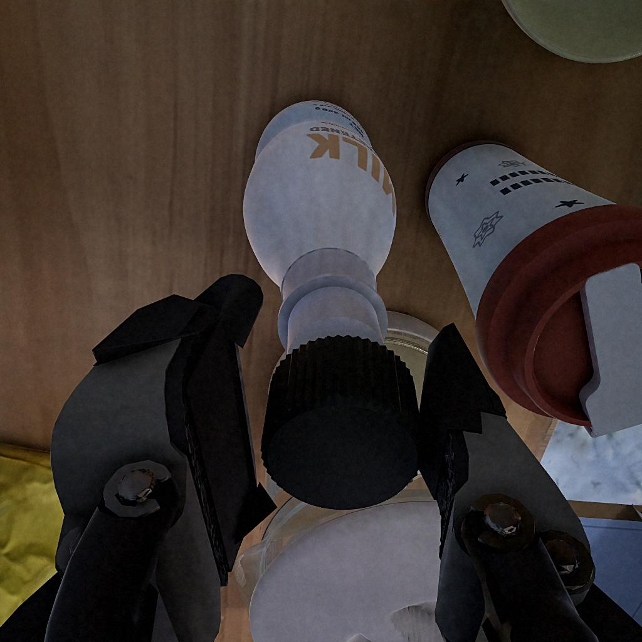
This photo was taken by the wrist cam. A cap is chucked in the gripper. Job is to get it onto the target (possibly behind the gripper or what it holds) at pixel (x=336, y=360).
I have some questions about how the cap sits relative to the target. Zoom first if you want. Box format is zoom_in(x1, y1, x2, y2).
zoom_in(200, 190, 490, 480)
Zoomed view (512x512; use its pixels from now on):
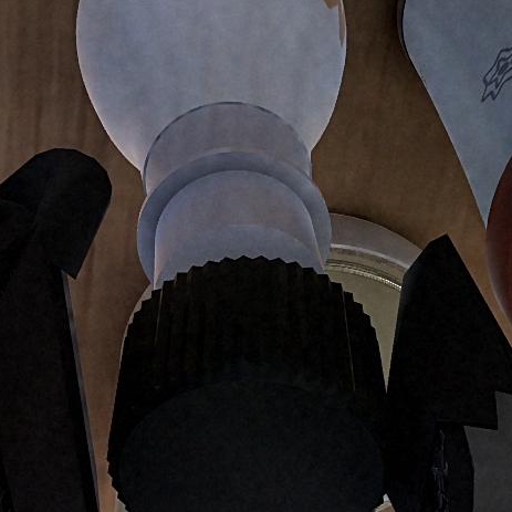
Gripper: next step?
Swing the cap's tail end 4° right and 4° to the near side, pivoting on its leading end. Move the cap 0.0080 m to the far side. Then push it straight on.
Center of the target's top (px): [241, 300]
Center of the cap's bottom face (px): [250, 358]
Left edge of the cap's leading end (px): [125, 366]
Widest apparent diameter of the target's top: 175 px
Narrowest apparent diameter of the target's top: 146 px
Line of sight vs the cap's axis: 41°
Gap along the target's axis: 0.0252 m
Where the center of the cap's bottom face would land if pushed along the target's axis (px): [238, 254]
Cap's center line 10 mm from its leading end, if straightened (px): [256, 410]
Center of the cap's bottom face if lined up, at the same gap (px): [253, 409]
